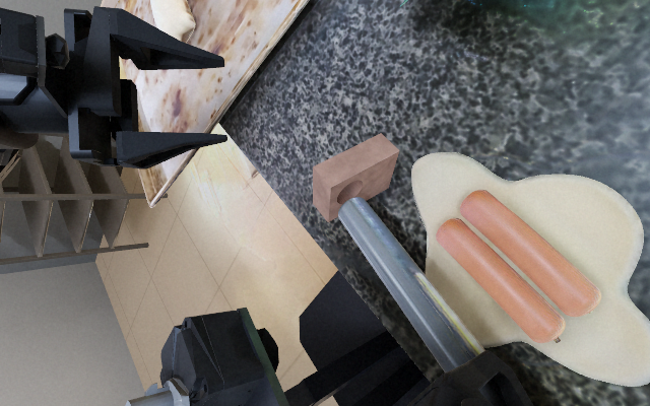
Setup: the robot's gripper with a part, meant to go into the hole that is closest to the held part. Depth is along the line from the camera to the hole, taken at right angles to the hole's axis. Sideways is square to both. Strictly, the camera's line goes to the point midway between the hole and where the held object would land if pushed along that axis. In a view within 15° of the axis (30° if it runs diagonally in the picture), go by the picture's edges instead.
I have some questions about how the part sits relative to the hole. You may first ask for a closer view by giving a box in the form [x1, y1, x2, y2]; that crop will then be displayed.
[250, 120, 440, 310]
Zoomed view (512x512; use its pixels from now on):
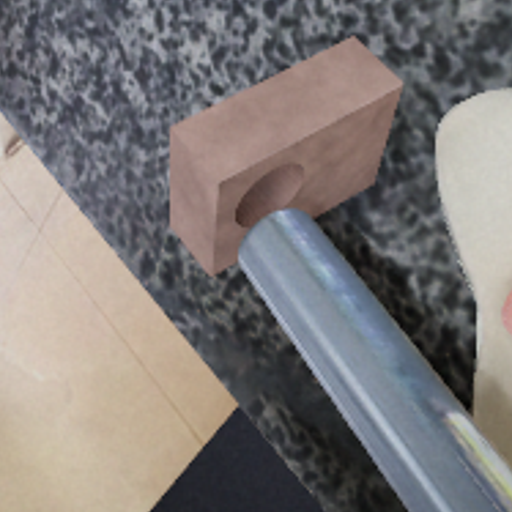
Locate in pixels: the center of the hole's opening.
(270, 195)
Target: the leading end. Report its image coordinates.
(275, 240)
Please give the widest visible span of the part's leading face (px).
86 px
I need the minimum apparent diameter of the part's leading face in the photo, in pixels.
52 px
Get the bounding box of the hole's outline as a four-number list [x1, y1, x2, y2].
[235, 162, 304, 226]
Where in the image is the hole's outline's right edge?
(303, 166)
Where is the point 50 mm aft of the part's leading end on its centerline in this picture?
(374, 375)
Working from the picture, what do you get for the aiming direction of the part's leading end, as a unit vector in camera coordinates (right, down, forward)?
[-0.43, -0.63, 0.65]
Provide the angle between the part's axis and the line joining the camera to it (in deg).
53°
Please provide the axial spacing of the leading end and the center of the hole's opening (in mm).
18 mm
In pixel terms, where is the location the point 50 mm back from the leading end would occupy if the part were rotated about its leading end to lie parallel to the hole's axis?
(395, 380)
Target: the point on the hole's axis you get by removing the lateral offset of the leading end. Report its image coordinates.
(307, 237)
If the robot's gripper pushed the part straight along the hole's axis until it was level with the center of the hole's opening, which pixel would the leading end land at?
(237, 196)
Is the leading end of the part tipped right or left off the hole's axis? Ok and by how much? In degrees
right, 3°
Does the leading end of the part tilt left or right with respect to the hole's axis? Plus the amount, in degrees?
right, 3°
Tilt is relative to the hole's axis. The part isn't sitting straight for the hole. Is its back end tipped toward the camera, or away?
Toward
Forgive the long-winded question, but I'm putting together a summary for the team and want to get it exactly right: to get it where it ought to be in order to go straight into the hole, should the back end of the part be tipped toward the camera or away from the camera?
Away
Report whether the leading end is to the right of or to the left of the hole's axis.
left
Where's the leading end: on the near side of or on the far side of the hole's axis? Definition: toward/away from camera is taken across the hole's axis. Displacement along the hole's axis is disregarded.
near side
